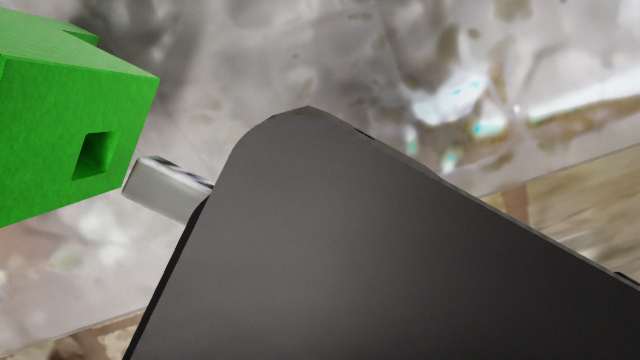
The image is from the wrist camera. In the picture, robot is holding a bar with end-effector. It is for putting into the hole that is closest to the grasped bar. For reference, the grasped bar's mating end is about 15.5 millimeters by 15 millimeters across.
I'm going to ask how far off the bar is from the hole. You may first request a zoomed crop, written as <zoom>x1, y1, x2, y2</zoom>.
<zoom>20, 40, 230, 250</zoom>
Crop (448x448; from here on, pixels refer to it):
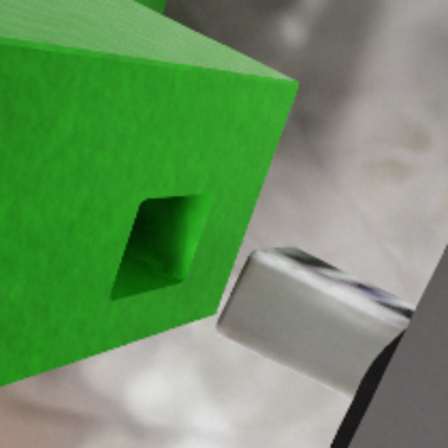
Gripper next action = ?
Tilt the bar's back end 6.6 deg closer to the camera, pivoting on its leading end. Turn it 7.5 deg counterclockwise, as seen from its back end. Shift the bar 3 mm closer to the camera. Then slide it straight in.
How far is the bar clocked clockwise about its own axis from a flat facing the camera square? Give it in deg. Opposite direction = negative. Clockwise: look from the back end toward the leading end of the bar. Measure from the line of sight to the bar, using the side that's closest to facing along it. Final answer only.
-15.8
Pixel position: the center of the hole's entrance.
(164, 244)
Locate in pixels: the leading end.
(251, 285)
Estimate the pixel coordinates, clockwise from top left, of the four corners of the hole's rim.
(141, 199), (216, 192), (184, 282), (107, 302)
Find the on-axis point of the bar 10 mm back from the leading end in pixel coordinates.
(309, 313)
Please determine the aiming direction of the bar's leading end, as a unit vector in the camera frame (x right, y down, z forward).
[-0.89, -0.45, -0.11]
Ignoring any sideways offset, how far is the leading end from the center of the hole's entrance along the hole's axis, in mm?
14 mm
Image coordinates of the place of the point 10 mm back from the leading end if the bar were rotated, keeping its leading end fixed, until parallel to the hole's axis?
(307, 313)
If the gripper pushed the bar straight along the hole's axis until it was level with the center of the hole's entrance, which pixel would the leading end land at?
(174, 247)
